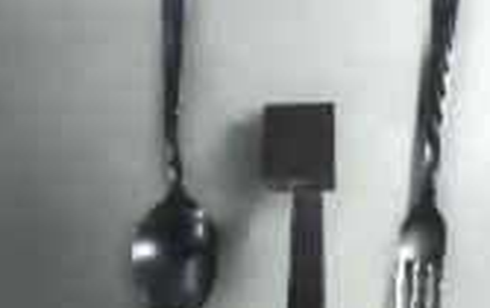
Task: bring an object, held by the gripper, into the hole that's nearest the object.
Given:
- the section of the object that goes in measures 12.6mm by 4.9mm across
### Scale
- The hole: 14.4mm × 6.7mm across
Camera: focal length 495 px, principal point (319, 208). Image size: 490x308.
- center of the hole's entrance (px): (306, 183)
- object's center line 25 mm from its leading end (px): (306, 237)
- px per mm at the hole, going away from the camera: 0.9
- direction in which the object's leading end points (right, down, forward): [0.00, -0.76, 0.64]
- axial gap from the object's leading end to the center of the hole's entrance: 2 mm
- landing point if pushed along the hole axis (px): (307, 183)
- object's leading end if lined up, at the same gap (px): (306, 188)
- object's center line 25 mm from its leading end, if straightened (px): (306, 247)
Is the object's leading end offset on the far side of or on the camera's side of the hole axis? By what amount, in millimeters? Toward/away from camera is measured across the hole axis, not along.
Can't tell exactly from this view: probably between 11 mm to the camera's side and 3 mm to the far side. A closer look or another angle would help.
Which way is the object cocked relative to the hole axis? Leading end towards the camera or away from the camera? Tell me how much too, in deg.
21 degrees away
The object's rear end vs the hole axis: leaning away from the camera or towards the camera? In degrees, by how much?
21 degrees towards
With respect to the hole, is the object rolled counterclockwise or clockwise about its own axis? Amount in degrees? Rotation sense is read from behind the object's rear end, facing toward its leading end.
Unclear from this view: probably between 30 degrees clockwise and 15 degrees counterclockwise. I'd look again from closer, or from another side.
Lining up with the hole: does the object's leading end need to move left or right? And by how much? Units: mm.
0 mm
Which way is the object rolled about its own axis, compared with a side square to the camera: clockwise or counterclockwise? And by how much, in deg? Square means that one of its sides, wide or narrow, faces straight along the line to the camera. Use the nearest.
Hard to tell from this view: probably between 22 degrees clockwise and 22 degrees counterclockwise. I'd look again from closer, or from another side.
